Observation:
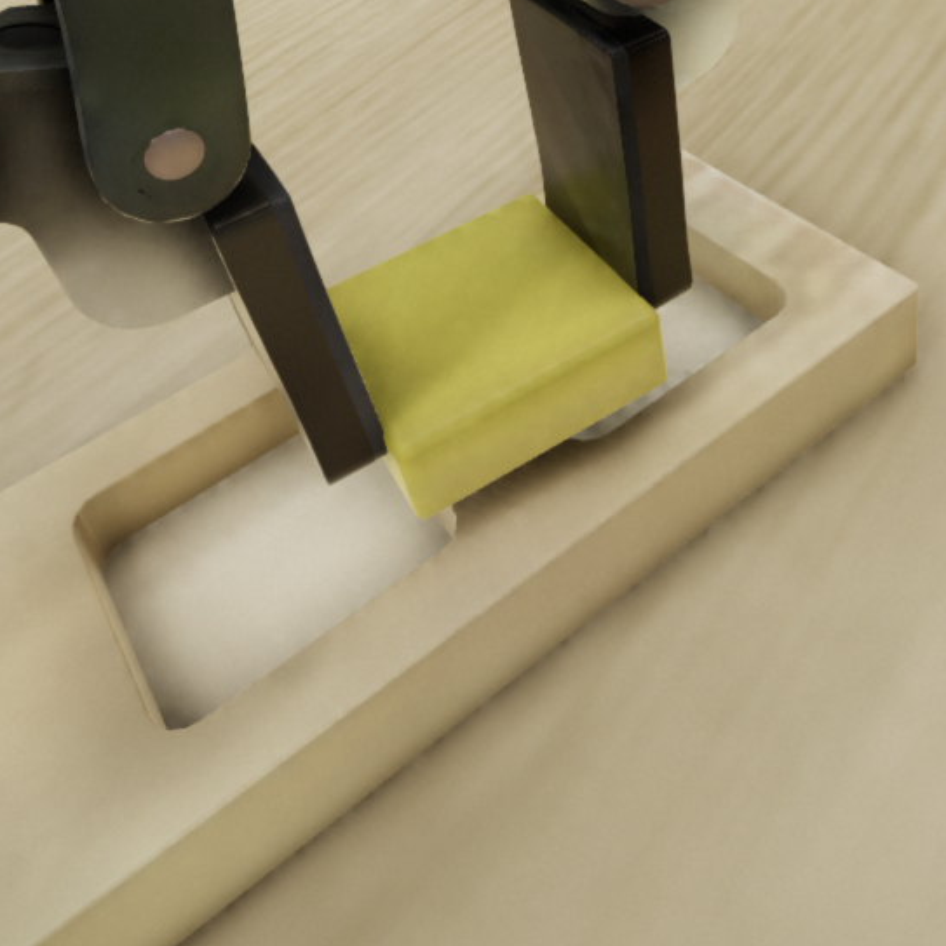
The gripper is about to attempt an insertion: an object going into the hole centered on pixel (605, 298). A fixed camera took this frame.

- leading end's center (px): x=490, y=372
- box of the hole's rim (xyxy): [424, 182, 800, 451]
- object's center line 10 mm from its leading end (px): x=474, y=310
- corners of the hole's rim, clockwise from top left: x=424, y=298, x=623, y=182, x=800, y=297, x=581, y=451
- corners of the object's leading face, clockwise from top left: x=324, y=363, x=544, y=253, x=672, y=383, x=421, y=527
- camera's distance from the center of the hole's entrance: 14.7 cm
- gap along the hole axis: 5.8 mm
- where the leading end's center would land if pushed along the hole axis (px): x=499, y=406
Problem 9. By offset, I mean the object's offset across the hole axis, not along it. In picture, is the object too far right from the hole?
No
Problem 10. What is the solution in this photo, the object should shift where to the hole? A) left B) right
B
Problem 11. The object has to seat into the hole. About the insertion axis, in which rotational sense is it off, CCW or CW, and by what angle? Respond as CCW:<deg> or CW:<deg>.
CW:6
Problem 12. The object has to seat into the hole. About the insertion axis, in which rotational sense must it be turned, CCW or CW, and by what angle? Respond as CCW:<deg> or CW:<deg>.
CCW:6
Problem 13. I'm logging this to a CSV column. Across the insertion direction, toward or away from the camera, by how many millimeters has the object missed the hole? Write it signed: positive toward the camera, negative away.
14.6
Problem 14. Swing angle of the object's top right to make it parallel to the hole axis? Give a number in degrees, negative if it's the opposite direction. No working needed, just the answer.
0
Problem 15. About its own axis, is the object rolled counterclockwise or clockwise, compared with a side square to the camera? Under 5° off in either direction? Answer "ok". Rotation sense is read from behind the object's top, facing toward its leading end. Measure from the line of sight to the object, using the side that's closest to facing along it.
counterclockwise
